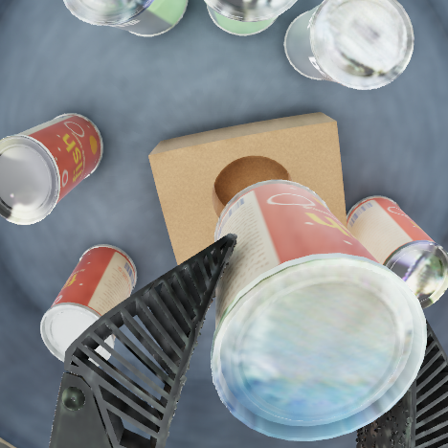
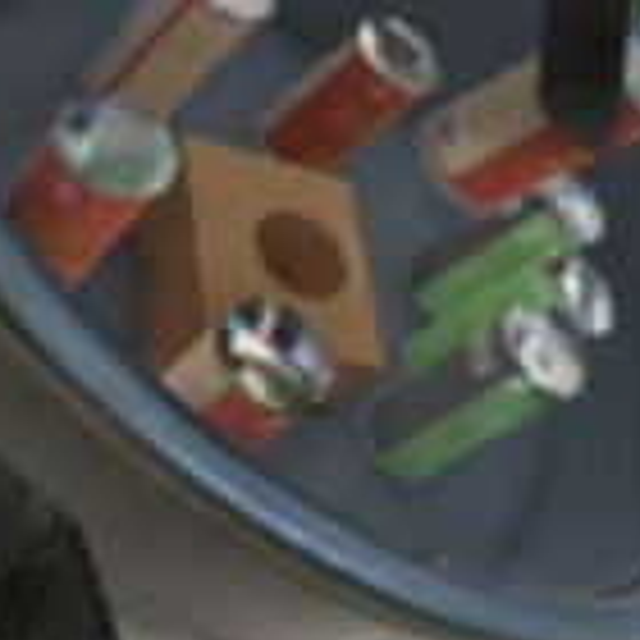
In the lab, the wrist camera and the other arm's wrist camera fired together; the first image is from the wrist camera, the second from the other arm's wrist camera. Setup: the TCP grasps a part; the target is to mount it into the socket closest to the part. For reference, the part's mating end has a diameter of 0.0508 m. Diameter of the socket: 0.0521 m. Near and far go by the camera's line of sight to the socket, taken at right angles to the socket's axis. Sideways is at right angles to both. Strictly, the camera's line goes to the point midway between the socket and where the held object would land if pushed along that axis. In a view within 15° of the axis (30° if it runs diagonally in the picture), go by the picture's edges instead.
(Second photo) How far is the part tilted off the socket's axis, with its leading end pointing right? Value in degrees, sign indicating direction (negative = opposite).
-5.3
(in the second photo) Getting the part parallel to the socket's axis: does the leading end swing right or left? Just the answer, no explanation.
right
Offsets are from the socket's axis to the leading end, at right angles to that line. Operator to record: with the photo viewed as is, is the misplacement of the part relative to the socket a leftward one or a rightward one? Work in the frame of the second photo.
Rightward
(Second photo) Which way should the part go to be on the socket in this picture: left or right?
left
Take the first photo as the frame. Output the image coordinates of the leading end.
[275, 239]
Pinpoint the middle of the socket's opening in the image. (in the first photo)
[253, 196]
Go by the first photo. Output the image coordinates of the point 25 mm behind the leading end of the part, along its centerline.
[284, 261]
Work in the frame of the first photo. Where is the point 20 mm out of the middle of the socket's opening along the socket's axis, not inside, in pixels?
[255, 207]
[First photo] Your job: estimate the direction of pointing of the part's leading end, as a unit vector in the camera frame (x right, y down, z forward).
[-0.17, -0.34, 0.92]
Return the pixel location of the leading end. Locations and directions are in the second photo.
[459, 163]
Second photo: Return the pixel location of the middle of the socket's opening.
[301, 254]
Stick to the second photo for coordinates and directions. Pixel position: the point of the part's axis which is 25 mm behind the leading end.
[509, 136]
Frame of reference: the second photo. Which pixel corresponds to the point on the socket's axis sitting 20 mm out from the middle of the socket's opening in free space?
[330, 231]
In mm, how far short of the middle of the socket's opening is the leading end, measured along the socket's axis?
89.0 mm
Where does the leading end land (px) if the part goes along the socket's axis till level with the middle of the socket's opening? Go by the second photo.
[320, 268]
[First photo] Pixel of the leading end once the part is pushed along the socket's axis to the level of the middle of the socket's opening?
[260, 180]
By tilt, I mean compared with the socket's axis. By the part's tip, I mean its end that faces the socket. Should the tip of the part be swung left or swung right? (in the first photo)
It should be swung right.
